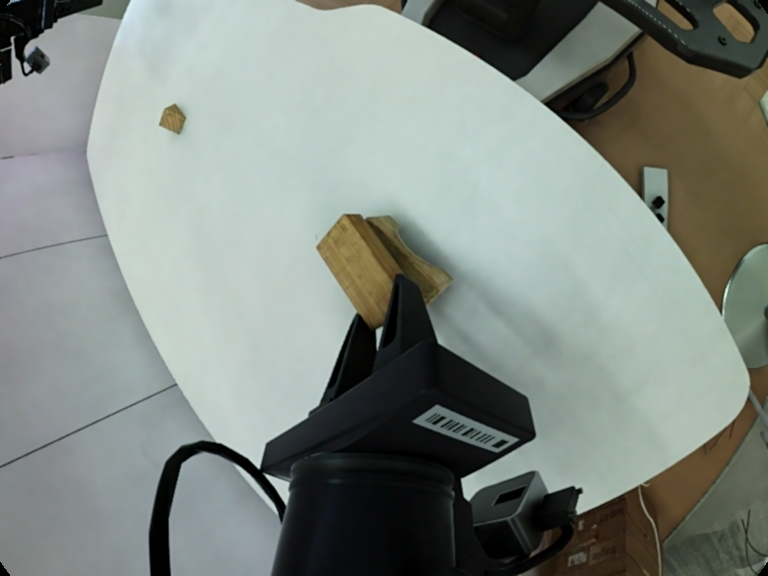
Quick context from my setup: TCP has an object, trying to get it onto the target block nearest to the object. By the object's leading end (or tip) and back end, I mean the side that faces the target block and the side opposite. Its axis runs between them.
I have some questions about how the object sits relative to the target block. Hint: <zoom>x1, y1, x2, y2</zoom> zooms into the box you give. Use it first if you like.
<zoom>270, 170, 480, 380</zoom>
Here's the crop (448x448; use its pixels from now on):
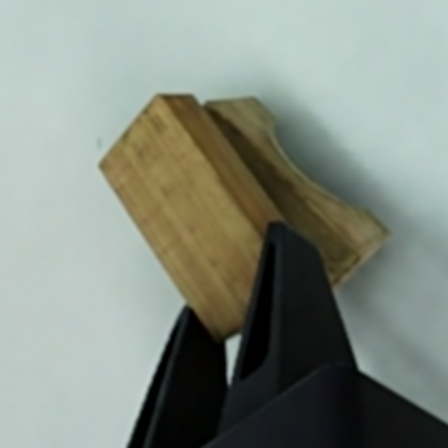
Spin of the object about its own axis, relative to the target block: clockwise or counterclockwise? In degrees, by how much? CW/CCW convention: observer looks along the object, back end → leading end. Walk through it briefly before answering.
Across its leading end, its midline runs from (161,127) to (284,303)
Matched to the target block, that would run from (154,136) to (293,295)
So it's rolled about 7° clockwise
Answer: Clockwise, 7°
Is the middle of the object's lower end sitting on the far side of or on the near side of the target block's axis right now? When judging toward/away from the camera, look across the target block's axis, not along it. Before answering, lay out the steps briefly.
Leading end at (220,211), target block at (249,212)
Gap along the axis ≈ 5.8 mm
Pushed straight on, it lands at (231,207)
Its miss has a component of 15.9 px to the far side
Scale that way ≈ 3.16 px/mm
Offset = 15.9 / 3.16 = 5.0 mm
Answer: Far side
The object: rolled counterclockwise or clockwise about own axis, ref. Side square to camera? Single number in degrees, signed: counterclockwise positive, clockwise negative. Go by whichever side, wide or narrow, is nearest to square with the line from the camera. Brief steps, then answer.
Across its leading end, its midline runs from (161,127) to (284,303)
Square to the camera, that would run from (197,103) to (243,319)
So it's rolled about 27° counterclockwise
Answer: +27
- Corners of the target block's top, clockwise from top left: (205,96), (363,256), (293,327), (150,174)
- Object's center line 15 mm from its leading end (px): (186,219)
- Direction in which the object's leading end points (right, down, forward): [0.54, -0.17, 0.83]
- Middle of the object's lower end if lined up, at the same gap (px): (239,216)
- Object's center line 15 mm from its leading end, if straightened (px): (190,222)
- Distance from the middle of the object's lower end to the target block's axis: 5.8 mm
